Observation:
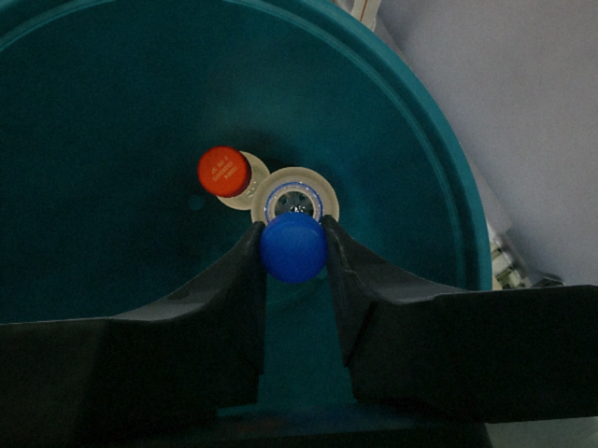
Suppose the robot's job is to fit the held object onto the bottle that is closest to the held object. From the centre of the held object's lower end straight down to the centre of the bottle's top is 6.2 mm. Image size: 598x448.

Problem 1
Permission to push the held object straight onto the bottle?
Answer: Not yet. Swing the held object's rear end 13.4° toward the top of the picture, pivoting on its leading end. Move the held object 15 mm toward the top of the picture. Then guide it straight on.

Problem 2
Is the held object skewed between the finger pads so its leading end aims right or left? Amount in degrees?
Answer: 1.4° left

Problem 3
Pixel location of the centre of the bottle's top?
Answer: (293, 210)

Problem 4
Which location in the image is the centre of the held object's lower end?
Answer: (293, 243)

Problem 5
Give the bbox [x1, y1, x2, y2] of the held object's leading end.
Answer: [260, 211, 325, 273]

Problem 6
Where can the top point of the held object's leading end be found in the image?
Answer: (293, 211)

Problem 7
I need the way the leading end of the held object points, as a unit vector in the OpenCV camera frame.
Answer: [-0.04, -0.27, 0.96]

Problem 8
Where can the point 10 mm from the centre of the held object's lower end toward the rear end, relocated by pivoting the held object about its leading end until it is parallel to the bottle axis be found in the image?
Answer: (293, 245)

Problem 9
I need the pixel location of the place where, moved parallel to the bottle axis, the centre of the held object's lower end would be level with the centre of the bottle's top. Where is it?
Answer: (293, 242)
